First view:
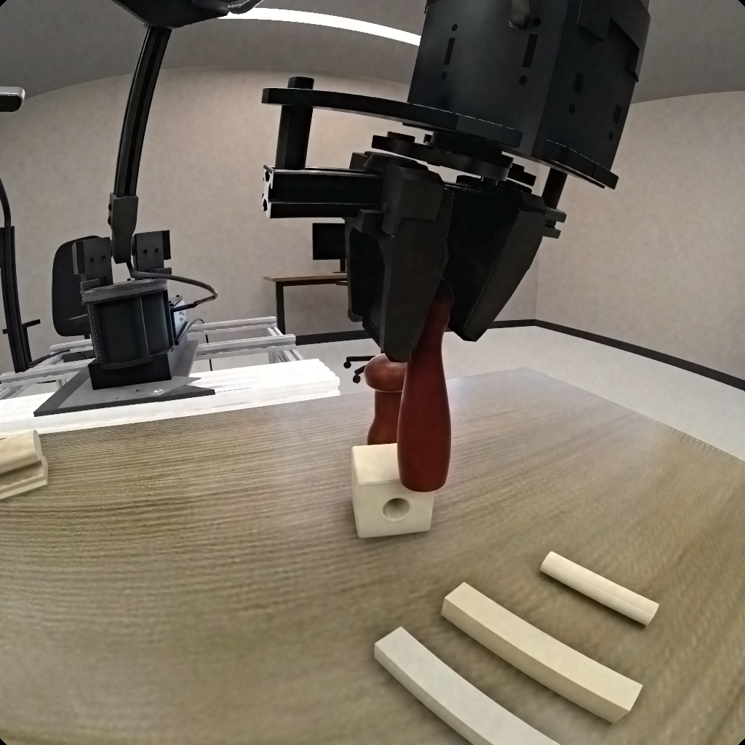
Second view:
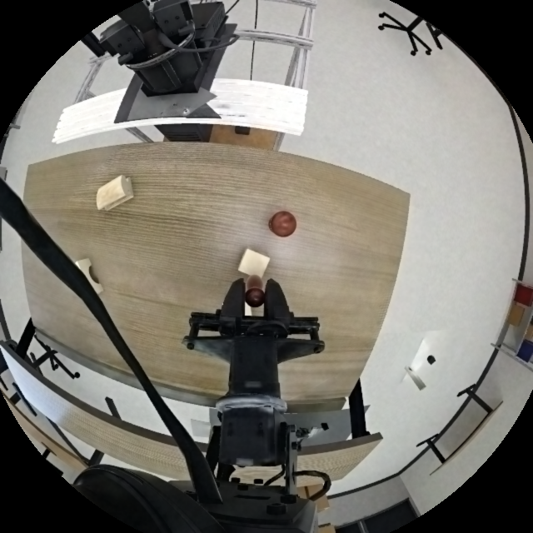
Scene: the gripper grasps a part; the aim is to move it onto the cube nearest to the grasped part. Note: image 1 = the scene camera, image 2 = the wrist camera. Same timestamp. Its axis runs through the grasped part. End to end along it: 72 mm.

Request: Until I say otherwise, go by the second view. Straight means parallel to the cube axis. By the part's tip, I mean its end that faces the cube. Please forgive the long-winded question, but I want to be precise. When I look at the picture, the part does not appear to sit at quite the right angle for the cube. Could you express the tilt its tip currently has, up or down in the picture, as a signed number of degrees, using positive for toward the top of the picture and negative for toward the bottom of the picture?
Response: -3°
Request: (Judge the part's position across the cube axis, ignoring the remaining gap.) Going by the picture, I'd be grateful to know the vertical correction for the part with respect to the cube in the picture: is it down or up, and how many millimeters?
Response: Up, 20 mm
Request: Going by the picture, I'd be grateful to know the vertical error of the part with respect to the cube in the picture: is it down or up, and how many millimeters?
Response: Down, 20 mm
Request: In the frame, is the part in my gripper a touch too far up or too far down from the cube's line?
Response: down
